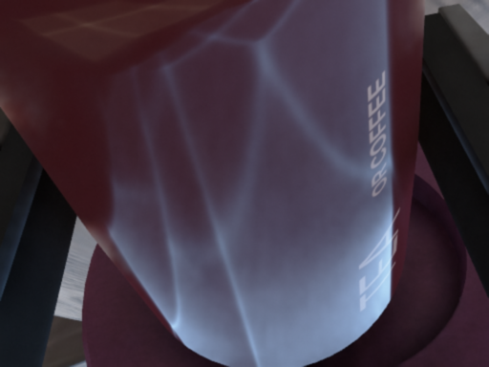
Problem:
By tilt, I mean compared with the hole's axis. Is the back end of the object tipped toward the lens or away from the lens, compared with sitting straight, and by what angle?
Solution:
Toward the lens, 12°

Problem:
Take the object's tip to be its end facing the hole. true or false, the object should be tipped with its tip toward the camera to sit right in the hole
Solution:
true

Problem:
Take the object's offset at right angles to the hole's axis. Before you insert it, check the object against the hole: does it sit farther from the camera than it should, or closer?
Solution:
Closer

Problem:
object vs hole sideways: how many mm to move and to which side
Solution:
16.8 mm, right

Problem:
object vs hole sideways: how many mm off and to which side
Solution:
16.8 mm, left

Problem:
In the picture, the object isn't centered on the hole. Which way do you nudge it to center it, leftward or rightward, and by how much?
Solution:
Rightward, 16.8 mm
